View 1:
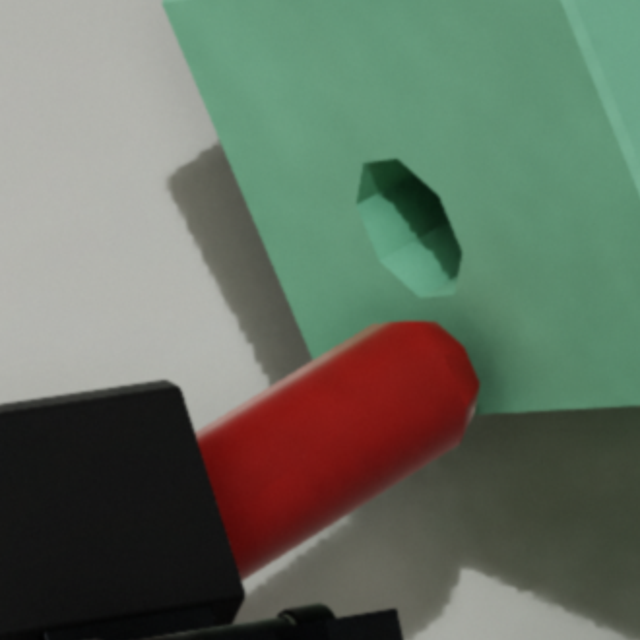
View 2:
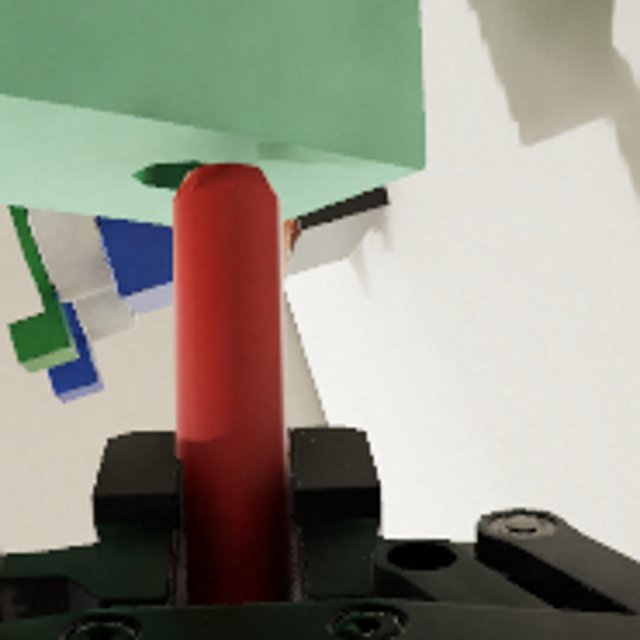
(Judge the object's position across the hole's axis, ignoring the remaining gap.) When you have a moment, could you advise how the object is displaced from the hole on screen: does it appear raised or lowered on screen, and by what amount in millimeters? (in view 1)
Lowered, 10 mm
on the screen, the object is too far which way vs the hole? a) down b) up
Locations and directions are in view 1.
a
